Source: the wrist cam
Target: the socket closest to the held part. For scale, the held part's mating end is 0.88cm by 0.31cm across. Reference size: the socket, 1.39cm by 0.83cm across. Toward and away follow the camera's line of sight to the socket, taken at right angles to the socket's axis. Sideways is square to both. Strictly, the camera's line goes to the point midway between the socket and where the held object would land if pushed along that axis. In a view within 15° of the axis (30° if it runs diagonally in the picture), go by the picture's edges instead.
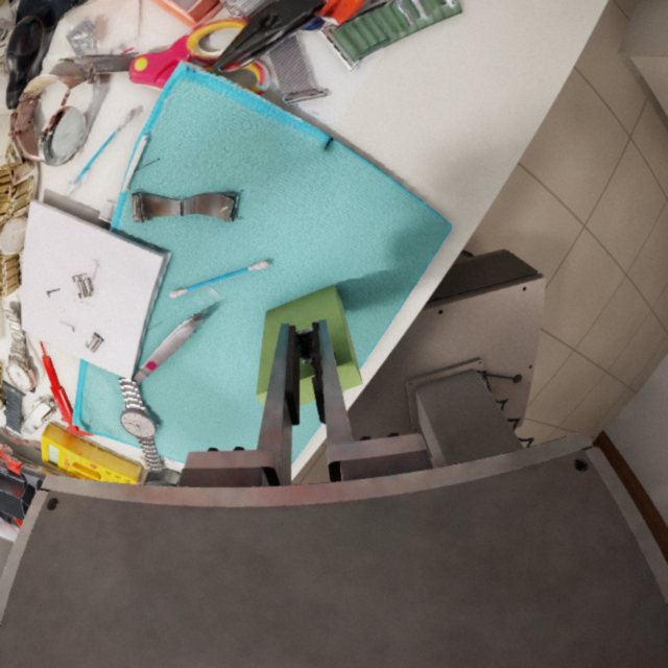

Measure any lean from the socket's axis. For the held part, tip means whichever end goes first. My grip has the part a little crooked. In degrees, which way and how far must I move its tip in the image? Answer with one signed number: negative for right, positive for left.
-9.7°
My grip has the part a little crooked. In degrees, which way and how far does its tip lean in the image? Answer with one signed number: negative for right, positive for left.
9.7°
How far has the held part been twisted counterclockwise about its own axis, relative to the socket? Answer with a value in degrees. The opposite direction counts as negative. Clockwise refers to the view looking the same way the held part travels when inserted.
4.3
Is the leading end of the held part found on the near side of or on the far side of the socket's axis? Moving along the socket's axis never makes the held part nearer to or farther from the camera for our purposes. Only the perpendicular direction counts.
far side
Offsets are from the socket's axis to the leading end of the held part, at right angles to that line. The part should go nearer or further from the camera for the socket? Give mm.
Nearer, 3.2 mm.
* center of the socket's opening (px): (322, 361)
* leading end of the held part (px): (310, 361)
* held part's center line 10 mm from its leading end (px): (305, 345)
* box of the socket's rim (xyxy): [309, 351, 335, 369]
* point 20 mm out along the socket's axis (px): (306, 330)
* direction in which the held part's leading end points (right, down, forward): [0.19, 0.81, 0.56]
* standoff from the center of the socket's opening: 1.5 mm
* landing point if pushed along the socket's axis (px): (311, 363)
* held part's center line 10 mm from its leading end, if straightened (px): (301, 346)
